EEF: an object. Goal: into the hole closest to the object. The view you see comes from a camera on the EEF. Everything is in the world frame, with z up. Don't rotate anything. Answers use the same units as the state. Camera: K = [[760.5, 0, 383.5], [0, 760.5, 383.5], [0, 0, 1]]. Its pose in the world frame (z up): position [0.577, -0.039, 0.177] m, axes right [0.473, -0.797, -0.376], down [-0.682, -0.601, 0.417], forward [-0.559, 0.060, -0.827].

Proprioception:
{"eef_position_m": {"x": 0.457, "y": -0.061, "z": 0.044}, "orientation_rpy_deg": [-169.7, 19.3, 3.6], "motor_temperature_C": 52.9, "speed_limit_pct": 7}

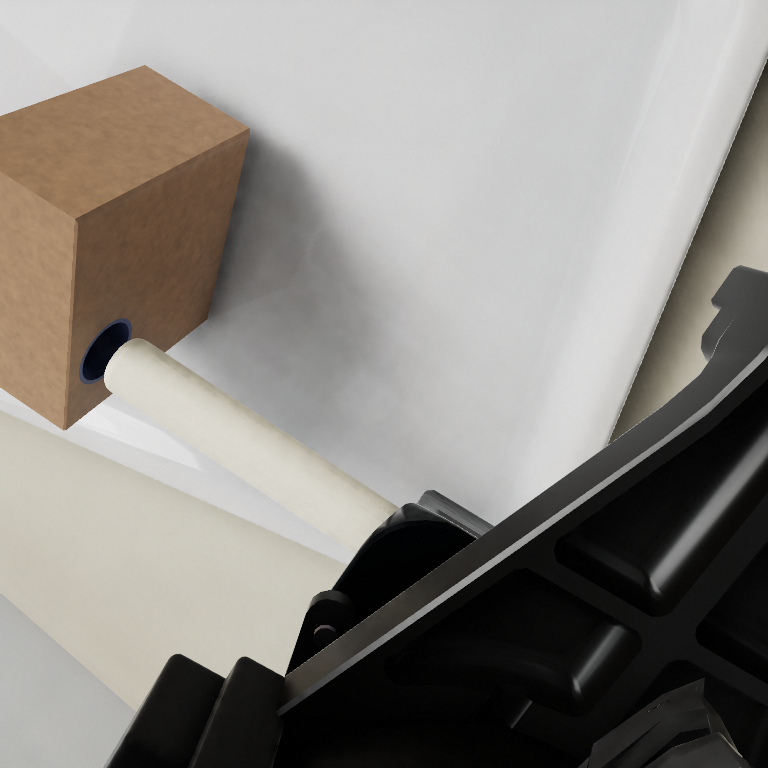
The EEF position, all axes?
{"x": 0.457, "y": -0.061, "z": 0.044}
